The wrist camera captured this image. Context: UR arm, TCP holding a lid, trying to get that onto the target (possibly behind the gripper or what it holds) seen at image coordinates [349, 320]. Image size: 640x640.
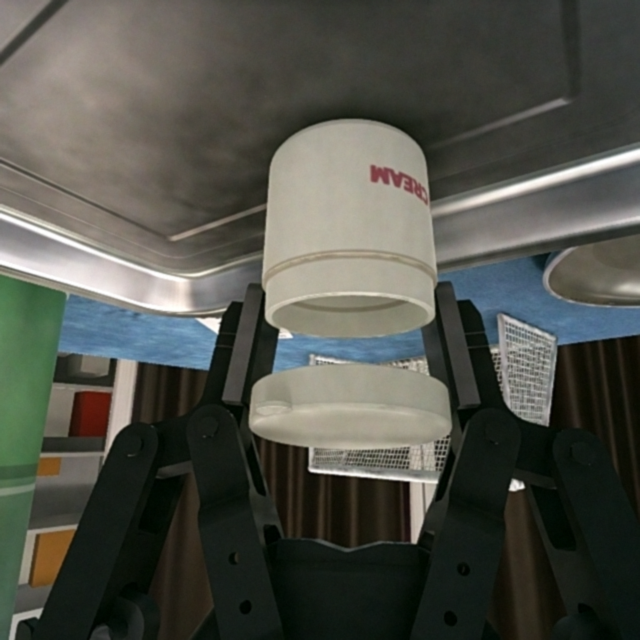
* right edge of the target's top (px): (434,319)
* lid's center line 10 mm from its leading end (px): (348,432)
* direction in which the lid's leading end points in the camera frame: [0.03, -0.90, 0.43]
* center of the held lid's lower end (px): (348,395)

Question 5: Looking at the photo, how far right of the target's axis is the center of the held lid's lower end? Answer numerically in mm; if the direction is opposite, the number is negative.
-0.3

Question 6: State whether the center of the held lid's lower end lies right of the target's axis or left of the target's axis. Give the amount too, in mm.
0.3 mm left
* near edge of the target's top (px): (348,292)
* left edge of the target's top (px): (265,321)
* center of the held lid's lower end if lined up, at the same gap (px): (349,392)
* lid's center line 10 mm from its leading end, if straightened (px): (349,433)
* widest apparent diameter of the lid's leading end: 196 px
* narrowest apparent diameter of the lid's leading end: 55 px
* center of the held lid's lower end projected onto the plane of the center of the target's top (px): (347,327)

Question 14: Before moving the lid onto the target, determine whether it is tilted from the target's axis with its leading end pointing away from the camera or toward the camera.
away
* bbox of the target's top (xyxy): [265, 292, 435, 338]

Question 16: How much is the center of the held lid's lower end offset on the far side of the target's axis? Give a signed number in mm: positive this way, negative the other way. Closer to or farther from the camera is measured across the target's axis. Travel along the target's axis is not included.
+8.2
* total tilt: 10°
